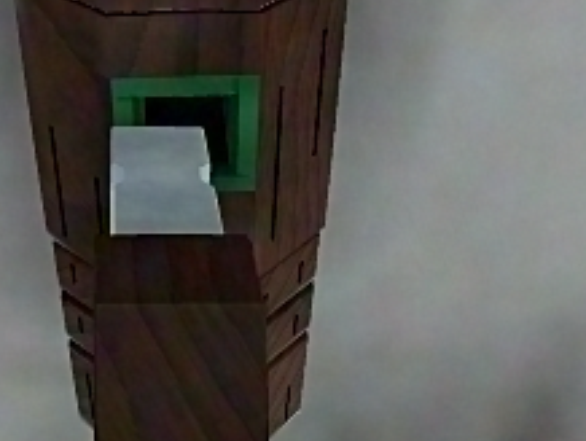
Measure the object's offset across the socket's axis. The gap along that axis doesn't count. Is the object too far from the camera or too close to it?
Too close to the camera, by 4.5 mm.
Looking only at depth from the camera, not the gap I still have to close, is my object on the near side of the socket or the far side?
It's on the near side.
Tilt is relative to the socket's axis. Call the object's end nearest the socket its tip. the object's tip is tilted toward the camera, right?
no
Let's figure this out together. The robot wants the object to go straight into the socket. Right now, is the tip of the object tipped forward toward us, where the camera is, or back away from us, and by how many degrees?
Back away from us, 8 degrees.
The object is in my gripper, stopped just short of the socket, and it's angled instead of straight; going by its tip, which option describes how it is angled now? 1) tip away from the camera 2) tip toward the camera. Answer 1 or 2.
1
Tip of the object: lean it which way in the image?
Right
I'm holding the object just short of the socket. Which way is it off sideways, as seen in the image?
Left.
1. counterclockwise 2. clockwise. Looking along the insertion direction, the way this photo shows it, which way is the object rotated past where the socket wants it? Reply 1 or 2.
2
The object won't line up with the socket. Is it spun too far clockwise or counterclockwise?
It's spun 4° too far clockwise.
